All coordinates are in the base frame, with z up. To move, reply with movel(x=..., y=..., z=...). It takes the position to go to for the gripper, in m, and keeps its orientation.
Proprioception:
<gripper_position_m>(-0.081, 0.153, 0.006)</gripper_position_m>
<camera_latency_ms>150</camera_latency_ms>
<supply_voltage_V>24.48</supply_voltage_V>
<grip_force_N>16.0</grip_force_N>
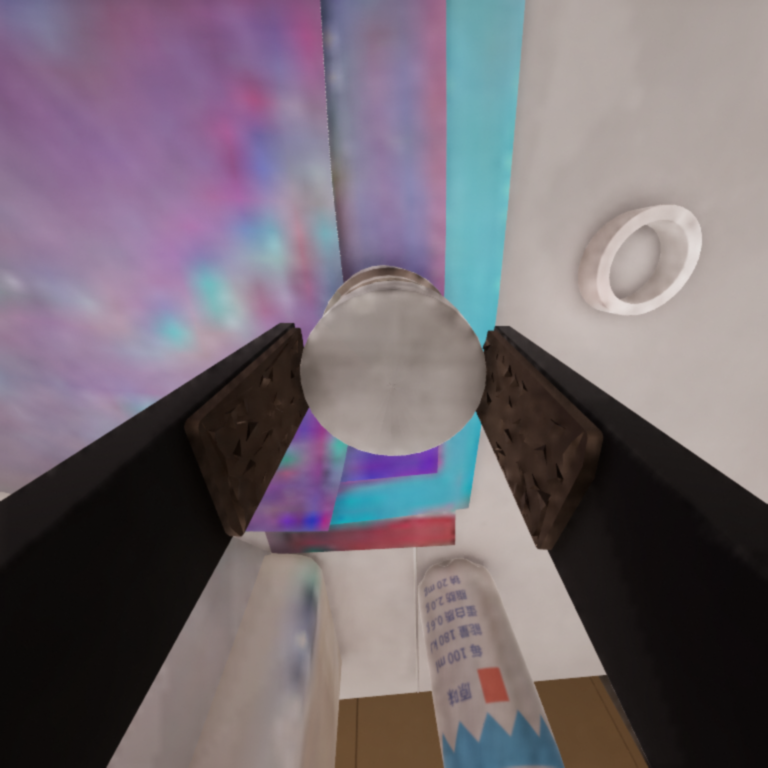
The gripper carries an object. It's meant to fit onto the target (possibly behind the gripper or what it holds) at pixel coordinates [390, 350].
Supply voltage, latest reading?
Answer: 24.48 V
